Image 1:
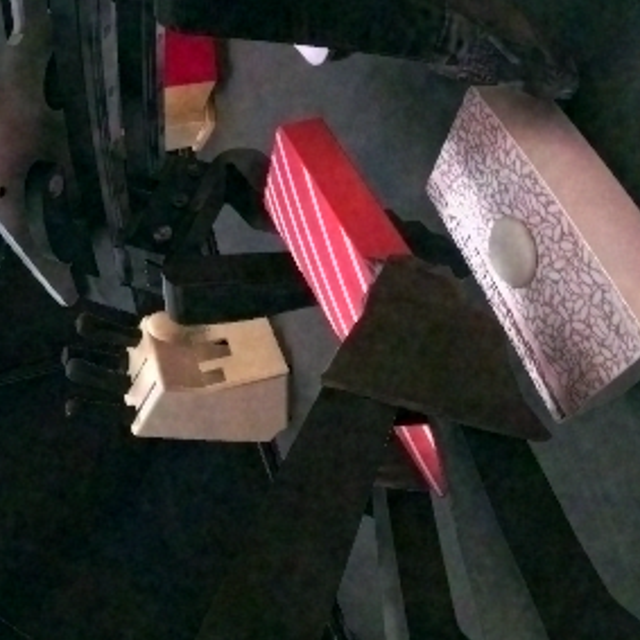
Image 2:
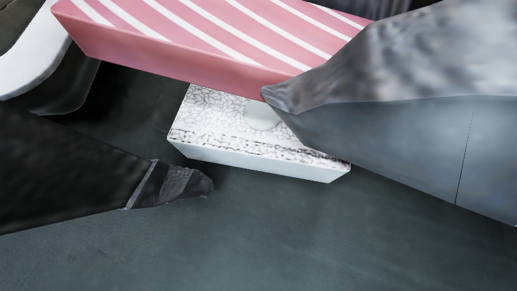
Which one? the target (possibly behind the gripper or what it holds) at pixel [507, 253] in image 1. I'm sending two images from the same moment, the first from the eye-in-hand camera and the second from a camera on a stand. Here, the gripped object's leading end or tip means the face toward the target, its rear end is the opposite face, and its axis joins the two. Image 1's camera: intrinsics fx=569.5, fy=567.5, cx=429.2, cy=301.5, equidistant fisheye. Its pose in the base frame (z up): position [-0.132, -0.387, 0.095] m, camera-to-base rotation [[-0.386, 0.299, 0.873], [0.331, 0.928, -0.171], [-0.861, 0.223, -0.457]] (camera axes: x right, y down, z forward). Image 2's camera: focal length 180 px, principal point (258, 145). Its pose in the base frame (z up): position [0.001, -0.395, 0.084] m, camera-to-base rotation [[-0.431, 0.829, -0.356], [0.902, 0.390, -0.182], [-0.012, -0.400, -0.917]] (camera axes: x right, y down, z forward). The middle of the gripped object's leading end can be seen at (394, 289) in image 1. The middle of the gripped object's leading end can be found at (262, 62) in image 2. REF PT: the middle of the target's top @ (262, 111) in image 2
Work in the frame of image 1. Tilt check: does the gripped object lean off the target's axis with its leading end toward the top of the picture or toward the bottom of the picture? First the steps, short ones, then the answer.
Leading end at (394, 289)
10 mm back along its center line: (350, 305)
If it were straight, that would be at (346, 300)
The difference has a component of 5.7 px toward the bottom of the picture
At about 5.36 px/mm, that's 5.7 / 5.36 = 1.1 mm
Its rear end leans asin(1.1 / 10) = 6° that way, so its leading end points toward the top of the picture
So: Up

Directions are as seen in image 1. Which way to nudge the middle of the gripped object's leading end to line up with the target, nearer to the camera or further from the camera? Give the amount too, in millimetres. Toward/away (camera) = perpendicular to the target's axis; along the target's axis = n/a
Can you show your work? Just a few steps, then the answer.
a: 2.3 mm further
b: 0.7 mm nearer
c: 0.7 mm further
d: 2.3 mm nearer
Image 1: leading end at (394, 289), target at (507, 253)
Image 2: leading end at (262, 62), target at (262, 111)
Let g be the gap along the axis, d the offset away from image 1's camera, and s the offset downward in image 1
s ≈ 1.8 mm
In image 1 it looks 22.8 mm out along the axis: 0.81 g + 0.59 d - 0.01 s = 22.8
In image 2 it looks 12.4 mm out along the axis: 0.56 g - 0.65 d - 0.51 s = 12.4
Solving: g = 26.5 mm, d = 2.3 mm
So: d

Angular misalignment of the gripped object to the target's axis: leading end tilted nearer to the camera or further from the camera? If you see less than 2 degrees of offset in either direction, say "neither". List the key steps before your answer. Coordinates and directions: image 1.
If it were straight, the gripped object would be seen about 66° from end-on
It's seen about 61° from end-on
Its rear end leans 66 - 61 = 5° nearer to the camera, so its leading end points further from the camera
So: Further
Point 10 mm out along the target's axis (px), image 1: (468, 262)
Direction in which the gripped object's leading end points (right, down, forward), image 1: [0.78, -0.32, 0.53]
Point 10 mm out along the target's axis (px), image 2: (262, 94)
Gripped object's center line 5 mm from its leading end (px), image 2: (266, 44)
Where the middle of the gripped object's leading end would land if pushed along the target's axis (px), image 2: (262, 117)
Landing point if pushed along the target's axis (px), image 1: (503, 263)

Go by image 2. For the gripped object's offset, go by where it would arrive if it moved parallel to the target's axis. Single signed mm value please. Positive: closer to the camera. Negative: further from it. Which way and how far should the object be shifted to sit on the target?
-3.0
